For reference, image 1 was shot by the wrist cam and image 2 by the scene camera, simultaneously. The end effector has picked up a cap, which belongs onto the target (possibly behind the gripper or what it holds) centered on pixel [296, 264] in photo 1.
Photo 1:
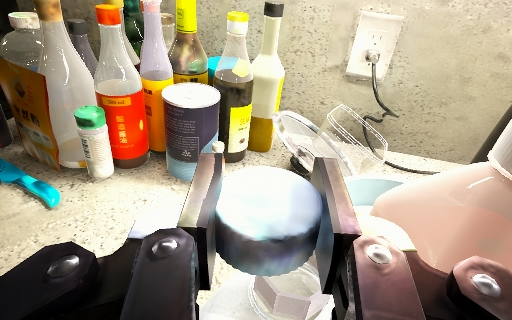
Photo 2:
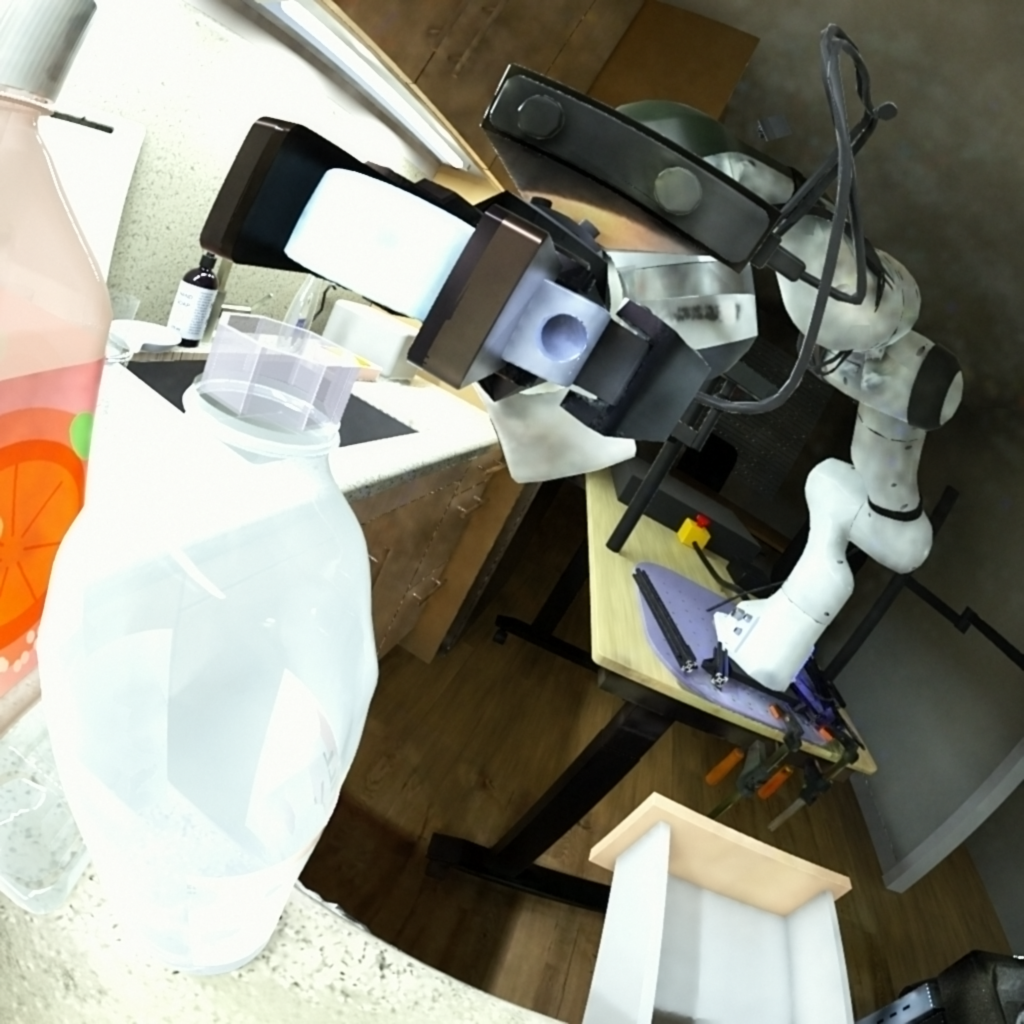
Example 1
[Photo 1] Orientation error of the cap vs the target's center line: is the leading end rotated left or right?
right
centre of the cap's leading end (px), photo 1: (263, 232)
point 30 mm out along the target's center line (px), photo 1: (314, 195)
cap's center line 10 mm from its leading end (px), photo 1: (265, 208)
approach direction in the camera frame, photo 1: [-0.10, 0.82, 0.56]
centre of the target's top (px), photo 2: (289, 337)
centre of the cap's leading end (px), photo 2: (378, 292)
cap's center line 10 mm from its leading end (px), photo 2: (408, 235)
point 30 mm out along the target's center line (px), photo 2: (362, 172)
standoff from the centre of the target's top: 13 mm
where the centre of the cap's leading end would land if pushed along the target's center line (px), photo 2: (346, 365)
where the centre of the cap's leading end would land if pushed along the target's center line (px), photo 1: (259, 258)
